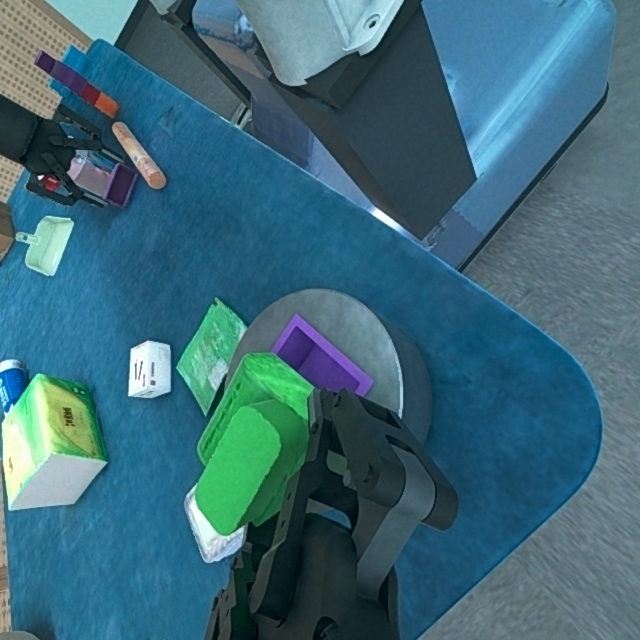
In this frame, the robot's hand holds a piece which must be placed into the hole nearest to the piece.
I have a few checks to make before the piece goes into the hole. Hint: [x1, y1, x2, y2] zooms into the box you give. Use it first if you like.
[110, 220, 450, 560]
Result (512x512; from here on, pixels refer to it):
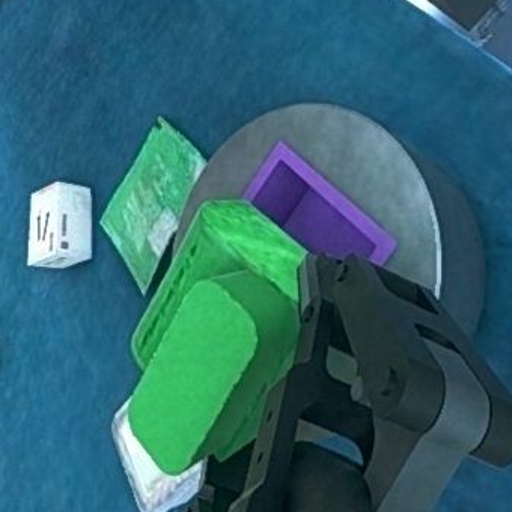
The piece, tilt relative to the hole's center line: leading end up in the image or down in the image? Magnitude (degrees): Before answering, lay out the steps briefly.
Leading end at (262, 306)
50 mm back along its center line: (175, 335)
If it were straight, that would be at (169, 306)
The difference has a component of 28.4 px down in the image
At about 3.16 px/mm, that's 28.4 / 3.16 = 9.0 mm
Its rear end leans asin(9.0 / 50) = 10° that way, so its leading end points up in the image
So: 10° up
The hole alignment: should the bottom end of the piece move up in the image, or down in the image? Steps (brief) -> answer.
Leading end at (262, 306), hole at (283, 258)
Gap along the axis ≈ 16.7 mm
Pushed straight in, it lands at (285, 306)
Its miss has a component of 47.4 px down in the image
Scale that way ≈ 2.32 px/mm
Offset = 47.4 / 2.32 = 20.4 mm
So: Up
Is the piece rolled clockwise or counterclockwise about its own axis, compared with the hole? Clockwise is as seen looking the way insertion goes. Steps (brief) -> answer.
Across its leading end, its midline runs from (212, 259) to (318, 359)
Matched to the hole, that would run from (213, 256) to (317, 362)
So it's rolled about 2° counterclockwise
So: Counterclockwise
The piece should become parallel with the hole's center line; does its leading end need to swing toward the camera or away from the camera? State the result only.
Toward
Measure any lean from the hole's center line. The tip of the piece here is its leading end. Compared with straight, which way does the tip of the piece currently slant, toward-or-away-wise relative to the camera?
Away from the camera
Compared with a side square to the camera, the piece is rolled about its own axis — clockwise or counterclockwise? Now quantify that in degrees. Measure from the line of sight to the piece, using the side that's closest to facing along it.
36° counterclockwise
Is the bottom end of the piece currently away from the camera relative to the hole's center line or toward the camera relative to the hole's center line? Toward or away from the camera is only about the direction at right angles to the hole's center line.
Toward
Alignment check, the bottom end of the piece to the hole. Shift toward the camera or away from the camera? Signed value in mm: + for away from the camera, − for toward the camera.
+3.2
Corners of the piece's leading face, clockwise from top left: (245, 198), (359, 293), (280, 421), (181, 316)
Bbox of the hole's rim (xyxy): [206, 158, 377, 371]
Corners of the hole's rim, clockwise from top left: (280, 158), (377, 246), (286, 371), (206, 268)
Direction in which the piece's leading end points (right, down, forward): [0.48, 0.06, 0.87]
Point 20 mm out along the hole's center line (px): (255, 255)
